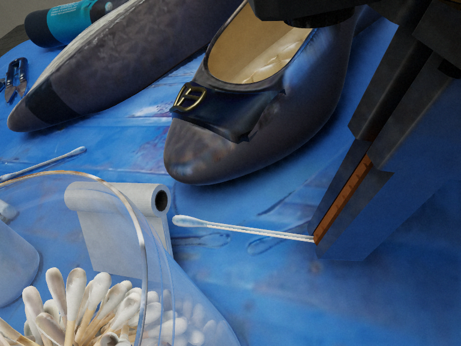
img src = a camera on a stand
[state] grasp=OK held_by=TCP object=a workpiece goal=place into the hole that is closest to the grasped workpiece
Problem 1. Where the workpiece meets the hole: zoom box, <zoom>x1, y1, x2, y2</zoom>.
<zoom>140, 150, 270, 280</zoom>
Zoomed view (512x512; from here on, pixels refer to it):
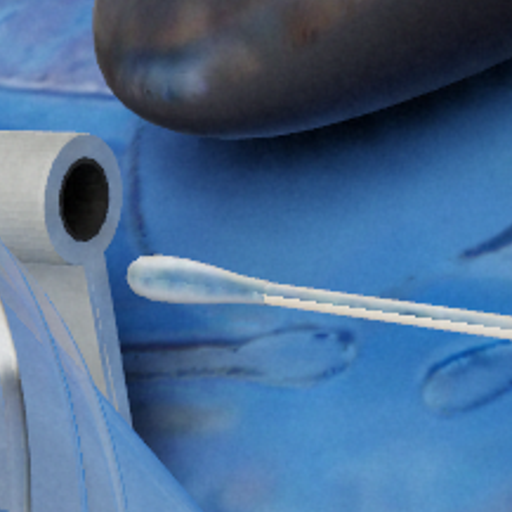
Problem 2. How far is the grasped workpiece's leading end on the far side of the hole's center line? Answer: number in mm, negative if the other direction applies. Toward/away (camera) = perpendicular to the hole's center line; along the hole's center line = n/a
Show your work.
Leading end at (130, 273), hole at (84, 199)
Gap along the axis ≈ 2.6 mm
Pushed straight in, it lands at (108, 272)
Its miss has a component of 30.6 px away from the camera
Scale that way ≈ 5.86 px/mm
Offset = 30.6 / 5.86 = 5.2 mm
=> +5.2
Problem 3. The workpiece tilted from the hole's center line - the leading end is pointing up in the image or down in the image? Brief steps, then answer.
Leading end at (130, 273)
30 mm back along its center line: (416, 313)
If it were straight, that would be at (405, 296)
The difference has a component of 18.3 px down in the image
At about 10.96 px/mm, that's 18.3 / 10.96 = 1.7 mm
Its rear end leans asin(1.7 / 30) = 3° that way, so its leading end points up in the image
=> Up
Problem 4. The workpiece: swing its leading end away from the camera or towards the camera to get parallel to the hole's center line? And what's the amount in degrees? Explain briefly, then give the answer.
If it were straight, the workpiece would be seen about 56° from end-on
It's seen about 64° from end-on
Its rear end leans 64 - 56 = 8° away from the camera, so its leading end points towards the camera
=> 8 deg away
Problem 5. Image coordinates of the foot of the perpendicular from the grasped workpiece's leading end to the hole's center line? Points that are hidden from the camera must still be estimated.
(106, 200)
